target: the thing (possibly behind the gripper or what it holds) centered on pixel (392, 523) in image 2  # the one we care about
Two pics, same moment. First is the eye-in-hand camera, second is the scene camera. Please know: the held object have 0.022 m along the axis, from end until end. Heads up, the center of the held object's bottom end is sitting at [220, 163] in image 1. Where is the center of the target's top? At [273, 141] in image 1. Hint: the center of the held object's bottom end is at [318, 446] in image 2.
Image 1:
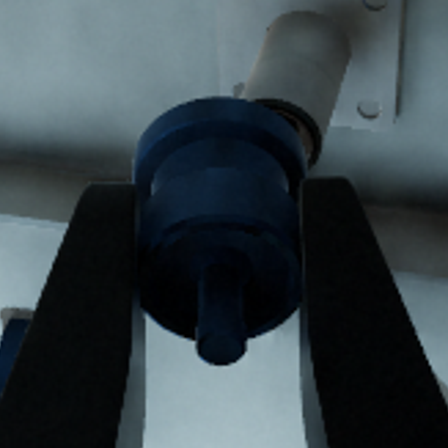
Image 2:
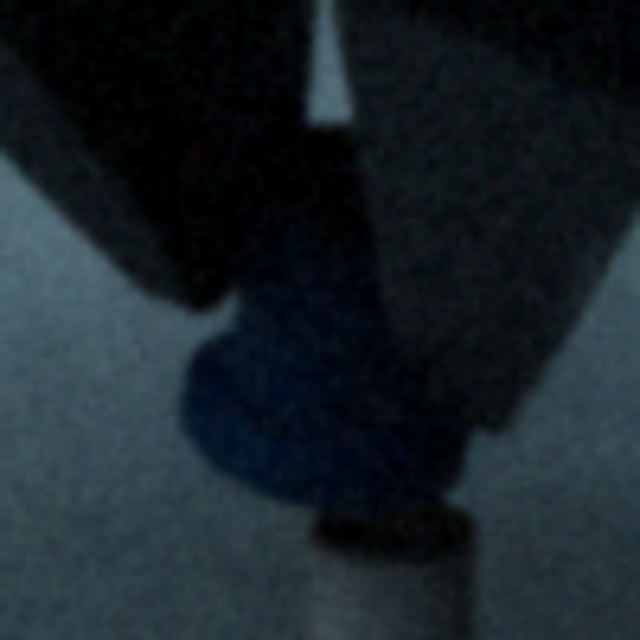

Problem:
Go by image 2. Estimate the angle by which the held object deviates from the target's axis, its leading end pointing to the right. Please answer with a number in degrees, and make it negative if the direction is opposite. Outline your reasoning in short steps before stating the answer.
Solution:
Leading end at [318, 446]
10 mm back along its center line: [359, 274]
If it were straight, that would be at [314, 262]
The difference has a component of 44.2 px to the right
At about 19.88 px/mm, that's 44.2 / 19.88 = 2.2 mm
Its tail end leans asin(2.2 / 10) = 13° that way, so its leading end points to the left
Answer: -13
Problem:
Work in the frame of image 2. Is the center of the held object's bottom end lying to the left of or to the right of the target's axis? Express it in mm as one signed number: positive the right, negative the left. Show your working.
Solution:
Leading end at [318, 446], target at [392, 523]
Gap along the axis ≈ 3.7 mm
Pushed straight on, it lands at [320, 514]
Its miss has a component of 72.2 px to the left
Scale that way ≈ 19.74 px/mm
Offset = 72.2 / 19.74 = 3.7 mm
Answer: -3.7
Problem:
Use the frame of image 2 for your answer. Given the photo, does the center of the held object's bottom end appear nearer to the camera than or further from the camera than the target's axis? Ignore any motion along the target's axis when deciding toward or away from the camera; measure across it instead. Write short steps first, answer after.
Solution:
Image 2: leading end at [318, 446], target at [392, 523]
Image 1: leading end at [220, 163], target at [273, 141]
Let g be the gap along the axis, d the offset away from image 2's camera, and s the offset to the right in image 2
s ≈ -3.7 mm
In image 2 it looks 3.9 mm out along the axis: 0.93 g + 0.38 d = 3.9
In image 1 it looks 3.3 mm out along the axis: 0.63 g - 0.6 d - 0.5 s = 3.3
Solving: g = 3.6 mm, d = 1.4 mm
Answer: Further
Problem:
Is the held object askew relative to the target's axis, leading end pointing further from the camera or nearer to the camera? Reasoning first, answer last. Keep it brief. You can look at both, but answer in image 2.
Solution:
If it were straight, the held object would be seen about 68° from end-on
It's seen about 63° from end-on
Its tail end leans 68 - 63 = 5° nearer to the camera, so its leading end points further from the camera
Answer: Further
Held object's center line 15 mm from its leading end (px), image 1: [220, 282]
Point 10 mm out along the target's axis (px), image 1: [247, 213]
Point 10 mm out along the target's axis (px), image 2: [389, 339]
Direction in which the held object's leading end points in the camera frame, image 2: [-0.21, 0.84, 0.51]
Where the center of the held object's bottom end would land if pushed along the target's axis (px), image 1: [230, 138]
